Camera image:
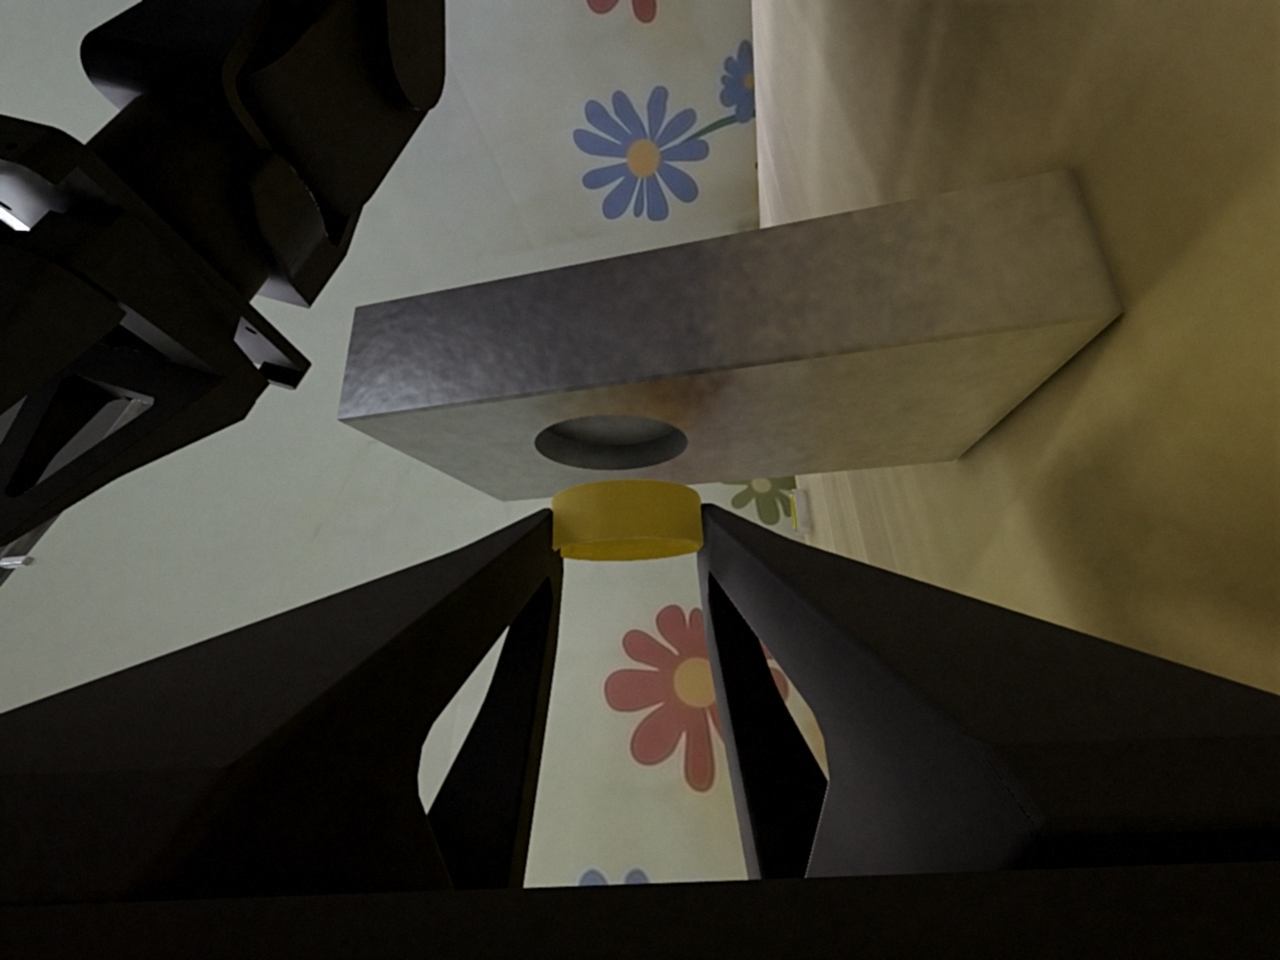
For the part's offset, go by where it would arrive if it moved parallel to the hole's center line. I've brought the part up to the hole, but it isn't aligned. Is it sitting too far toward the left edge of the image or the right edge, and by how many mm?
The right edge, 3 mm
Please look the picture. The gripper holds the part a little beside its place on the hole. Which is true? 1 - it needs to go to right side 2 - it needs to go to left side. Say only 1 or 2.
2
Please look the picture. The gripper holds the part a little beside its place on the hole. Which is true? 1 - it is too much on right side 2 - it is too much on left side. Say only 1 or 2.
1
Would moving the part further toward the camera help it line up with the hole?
Yes
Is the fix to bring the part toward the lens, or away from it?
Toward the lens, 2 mm.
